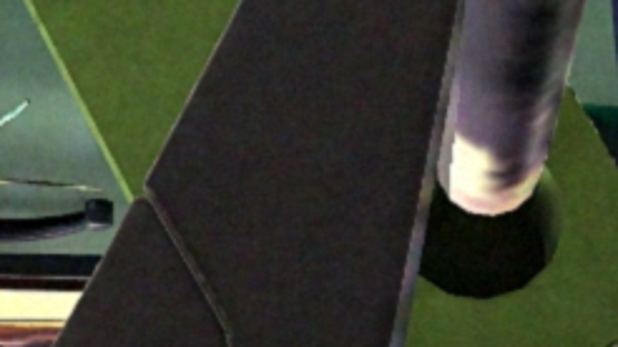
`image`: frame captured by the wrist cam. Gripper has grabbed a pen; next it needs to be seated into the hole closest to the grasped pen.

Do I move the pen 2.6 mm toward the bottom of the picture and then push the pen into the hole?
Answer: Not yet. Swing the pen's tail end 6 deg toward the bottom of the picture, pivoting on its leading end. Then make that move, and slide it straight in.

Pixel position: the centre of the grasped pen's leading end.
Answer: [488, 170]

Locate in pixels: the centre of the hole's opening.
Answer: [481, 216]

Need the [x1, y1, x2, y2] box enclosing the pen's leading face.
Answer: [437, 123, 539, 218]

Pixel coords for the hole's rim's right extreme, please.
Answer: [564, 220]

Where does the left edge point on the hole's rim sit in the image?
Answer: [396, 212]

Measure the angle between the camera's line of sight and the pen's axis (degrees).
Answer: 20

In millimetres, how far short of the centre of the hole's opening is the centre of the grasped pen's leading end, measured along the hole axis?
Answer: Hard to tell from nearly end-on: probably 0 to 10 mm. A side view would settle it.

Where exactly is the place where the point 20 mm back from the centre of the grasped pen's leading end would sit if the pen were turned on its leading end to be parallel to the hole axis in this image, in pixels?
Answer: [500, 110]

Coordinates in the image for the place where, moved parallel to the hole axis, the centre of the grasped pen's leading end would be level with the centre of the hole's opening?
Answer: [484, 190]

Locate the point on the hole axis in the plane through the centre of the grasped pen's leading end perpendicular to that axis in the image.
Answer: [485, 197]
